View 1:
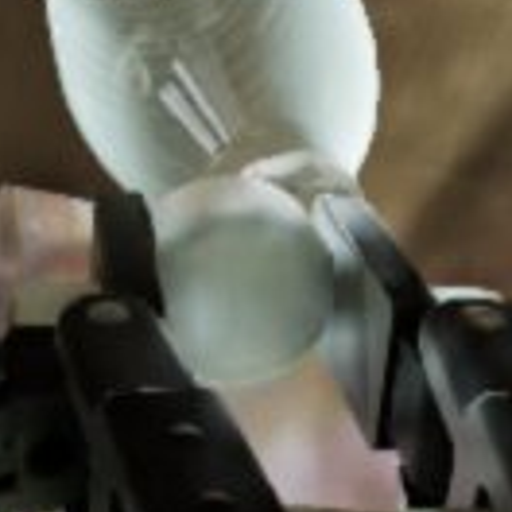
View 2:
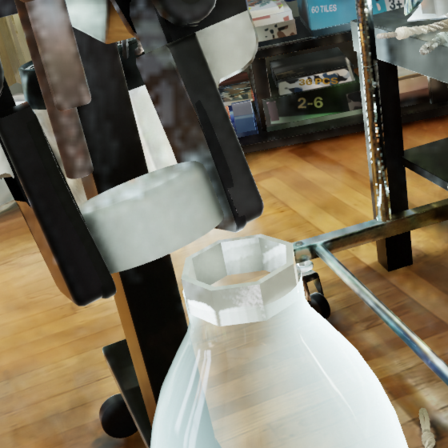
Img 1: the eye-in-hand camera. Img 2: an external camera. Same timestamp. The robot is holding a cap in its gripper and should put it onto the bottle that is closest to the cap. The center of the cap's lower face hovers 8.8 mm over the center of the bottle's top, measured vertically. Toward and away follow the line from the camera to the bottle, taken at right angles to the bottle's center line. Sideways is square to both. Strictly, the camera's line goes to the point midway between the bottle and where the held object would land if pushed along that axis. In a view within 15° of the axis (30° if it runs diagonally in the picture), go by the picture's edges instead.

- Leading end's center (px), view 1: [223, 264]
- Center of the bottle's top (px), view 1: [299, 240]
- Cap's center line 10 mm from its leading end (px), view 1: [235, 294]
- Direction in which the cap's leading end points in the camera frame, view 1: [0.00, -0.38, 0.93]
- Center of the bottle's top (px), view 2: [237, 260]
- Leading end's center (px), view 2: [155, 243]
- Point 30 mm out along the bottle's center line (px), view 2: [208, 121]
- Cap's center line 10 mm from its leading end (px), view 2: [135, 196]
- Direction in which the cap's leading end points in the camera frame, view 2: [0.37, 0.90, 0.24]
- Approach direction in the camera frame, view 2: [0.19, 0.88, 0.43]
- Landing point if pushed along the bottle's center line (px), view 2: [165, 281]
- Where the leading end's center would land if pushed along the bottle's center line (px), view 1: [210, 228]
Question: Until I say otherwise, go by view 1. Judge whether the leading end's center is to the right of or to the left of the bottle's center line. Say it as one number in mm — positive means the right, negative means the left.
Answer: -12.4
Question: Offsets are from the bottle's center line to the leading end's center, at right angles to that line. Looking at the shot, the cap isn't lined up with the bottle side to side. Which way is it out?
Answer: Left
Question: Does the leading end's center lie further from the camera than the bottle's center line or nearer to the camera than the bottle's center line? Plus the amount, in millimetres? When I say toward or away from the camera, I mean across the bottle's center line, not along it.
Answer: 9.3 mm nearer
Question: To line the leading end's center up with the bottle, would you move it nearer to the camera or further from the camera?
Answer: Further
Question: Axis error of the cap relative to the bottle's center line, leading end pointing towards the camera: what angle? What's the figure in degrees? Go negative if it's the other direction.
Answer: -15
